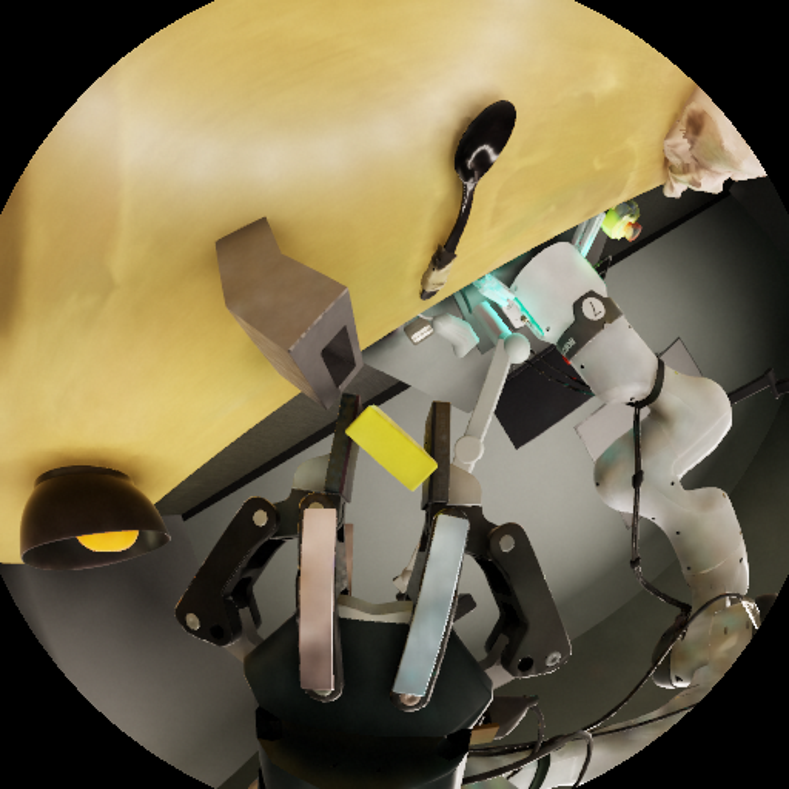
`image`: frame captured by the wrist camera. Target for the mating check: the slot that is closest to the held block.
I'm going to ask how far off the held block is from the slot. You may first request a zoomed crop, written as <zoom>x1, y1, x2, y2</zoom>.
<zoom>230, 270, 510, 550</zoom>
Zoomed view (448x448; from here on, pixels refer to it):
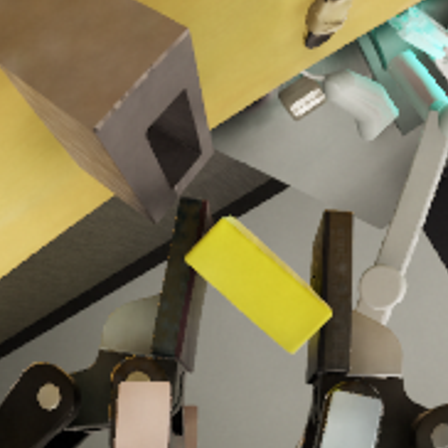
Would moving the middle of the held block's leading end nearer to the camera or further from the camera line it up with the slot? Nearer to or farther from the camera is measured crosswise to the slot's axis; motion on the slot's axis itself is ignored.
Further
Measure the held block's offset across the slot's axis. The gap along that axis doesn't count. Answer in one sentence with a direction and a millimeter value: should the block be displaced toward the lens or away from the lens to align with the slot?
It should be displaced 6.0 mm away from the lens.
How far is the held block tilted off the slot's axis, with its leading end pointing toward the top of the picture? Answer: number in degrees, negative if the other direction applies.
9
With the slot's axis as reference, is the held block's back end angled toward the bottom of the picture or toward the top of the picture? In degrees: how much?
Down, 9 degrees
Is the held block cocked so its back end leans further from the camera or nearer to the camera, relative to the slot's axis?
Further
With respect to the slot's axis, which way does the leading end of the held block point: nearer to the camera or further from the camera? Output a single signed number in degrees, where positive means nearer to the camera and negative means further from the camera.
8
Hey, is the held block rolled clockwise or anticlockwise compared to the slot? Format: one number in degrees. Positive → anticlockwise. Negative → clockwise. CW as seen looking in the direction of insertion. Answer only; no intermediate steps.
14
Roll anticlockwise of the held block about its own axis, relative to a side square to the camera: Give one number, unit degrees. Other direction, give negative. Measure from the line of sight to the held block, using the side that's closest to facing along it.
5
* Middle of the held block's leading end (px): [210, 233]
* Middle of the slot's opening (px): [177, 144]
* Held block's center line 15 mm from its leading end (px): [260, 279]
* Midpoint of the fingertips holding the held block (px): [265, 222]
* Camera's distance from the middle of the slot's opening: 11.8 cm
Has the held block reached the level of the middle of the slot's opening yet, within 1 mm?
No
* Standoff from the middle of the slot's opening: 21.1 mm
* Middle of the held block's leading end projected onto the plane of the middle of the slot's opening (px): [139, 182]
